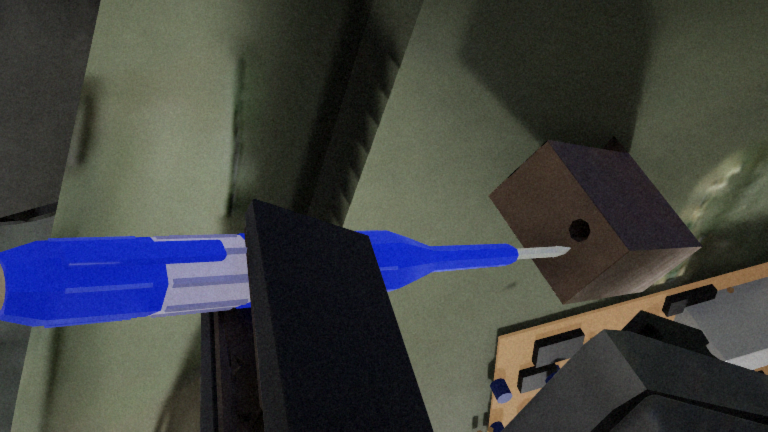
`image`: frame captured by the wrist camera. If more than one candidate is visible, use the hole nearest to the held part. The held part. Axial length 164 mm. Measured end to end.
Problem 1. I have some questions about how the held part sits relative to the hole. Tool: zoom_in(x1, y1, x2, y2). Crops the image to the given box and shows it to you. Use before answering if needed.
zoom_in(520, 200, 630, 310)
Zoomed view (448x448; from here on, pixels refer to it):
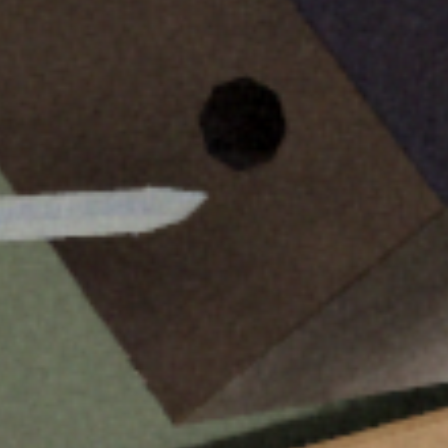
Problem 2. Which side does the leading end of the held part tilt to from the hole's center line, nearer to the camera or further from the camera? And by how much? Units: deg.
6.6° nearer
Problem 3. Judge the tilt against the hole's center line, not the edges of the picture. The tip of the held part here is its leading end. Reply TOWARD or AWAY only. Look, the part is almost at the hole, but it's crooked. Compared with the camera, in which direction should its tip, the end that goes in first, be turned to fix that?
AWAY
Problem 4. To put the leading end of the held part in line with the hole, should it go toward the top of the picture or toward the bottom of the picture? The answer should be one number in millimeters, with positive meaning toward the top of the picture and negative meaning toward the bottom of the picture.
5.8
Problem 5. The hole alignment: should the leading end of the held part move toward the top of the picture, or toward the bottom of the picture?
Up
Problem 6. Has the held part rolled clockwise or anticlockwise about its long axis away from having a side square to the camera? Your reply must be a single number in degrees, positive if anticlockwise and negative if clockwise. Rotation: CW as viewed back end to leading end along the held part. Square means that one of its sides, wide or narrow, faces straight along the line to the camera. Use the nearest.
33.7
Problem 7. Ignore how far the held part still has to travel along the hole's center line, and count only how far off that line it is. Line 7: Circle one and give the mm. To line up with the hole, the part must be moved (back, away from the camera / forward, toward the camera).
Forward, toward the camera, 3.1 mm
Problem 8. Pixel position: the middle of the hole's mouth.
(242, 123)
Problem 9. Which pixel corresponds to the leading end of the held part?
(196, 207)
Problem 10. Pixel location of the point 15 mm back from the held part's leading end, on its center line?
(74, 214)
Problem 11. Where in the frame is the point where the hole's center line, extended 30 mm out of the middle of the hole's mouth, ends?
(35, 126)
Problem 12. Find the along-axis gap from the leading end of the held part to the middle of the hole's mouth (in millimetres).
1.5
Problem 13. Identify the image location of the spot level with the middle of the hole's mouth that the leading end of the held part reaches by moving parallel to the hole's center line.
(205, 206)
